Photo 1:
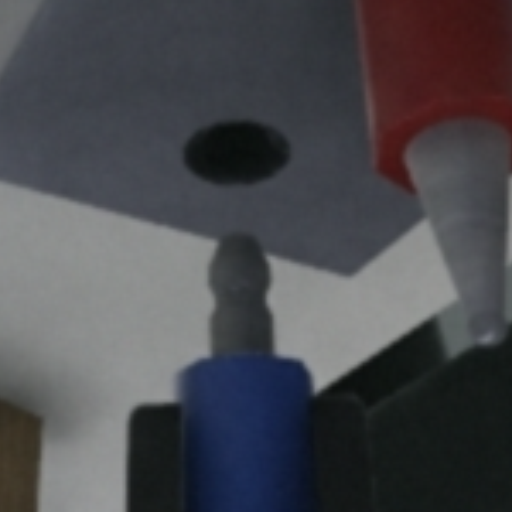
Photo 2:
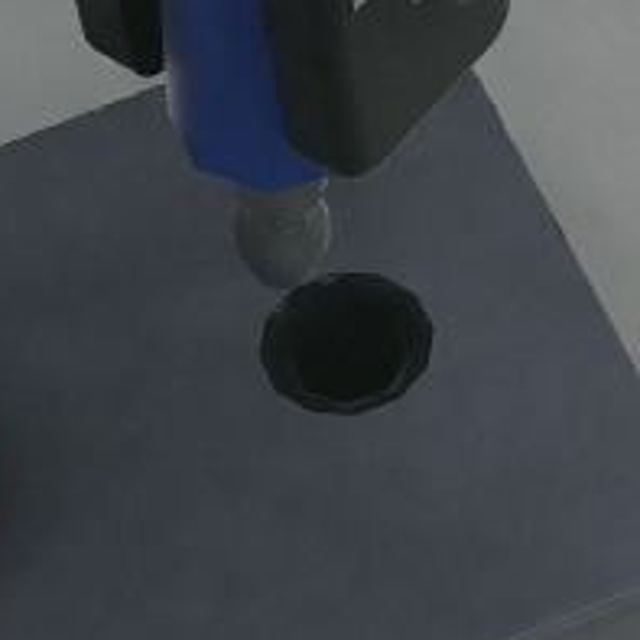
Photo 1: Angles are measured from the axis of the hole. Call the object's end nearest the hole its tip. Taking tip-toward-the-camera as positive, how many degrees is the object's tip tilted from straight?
8.3 degrees
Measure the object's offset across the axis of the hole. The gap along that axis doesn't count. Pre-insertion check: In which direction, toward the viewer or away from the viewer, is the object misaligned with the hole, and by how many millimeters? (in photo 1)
Toward the viewer, 6 mm
